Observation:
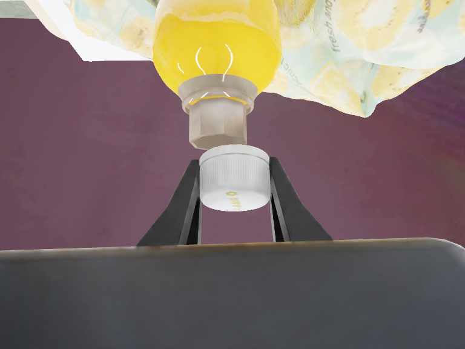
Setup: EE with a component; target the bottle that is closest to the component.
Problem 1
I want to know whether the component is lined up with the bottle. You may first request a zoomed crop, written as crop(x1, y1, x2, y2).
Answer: crop(110, 80, 280, 250)
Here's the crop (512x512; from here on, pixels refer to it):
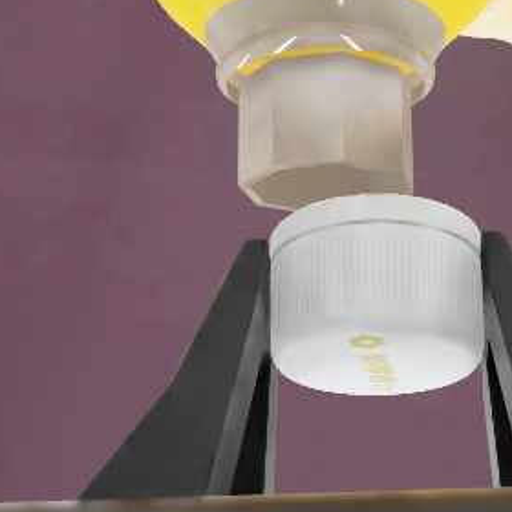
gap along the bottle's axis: 7.3 mm

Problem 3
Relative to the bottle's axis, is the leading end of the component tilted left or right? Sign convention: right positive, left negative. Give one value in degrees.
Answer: 1
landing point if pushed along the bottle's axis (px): [374, 195]
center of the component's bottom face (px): [375, 242]

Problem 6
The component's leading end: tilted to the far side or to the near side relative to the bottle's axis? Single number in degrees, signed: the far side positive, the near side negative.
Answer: 11

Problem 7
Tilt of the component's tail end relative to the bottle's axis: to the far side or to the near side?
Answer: near side

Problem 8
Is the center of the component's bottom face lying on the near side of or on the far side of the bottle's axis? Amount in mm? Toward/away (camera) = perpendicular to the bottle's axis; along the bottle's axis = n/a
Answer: far side, 3.3 mm

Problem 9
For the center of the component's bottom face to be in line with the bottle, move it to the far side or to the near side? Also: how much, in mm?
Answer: near side, 3.3 mm
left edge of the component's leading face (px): [270, 243]
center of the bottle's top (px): [327, 189]
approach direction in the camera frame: [-0.02, -0.98, 0.22]
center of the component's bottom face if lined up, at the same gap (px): [327, 237]
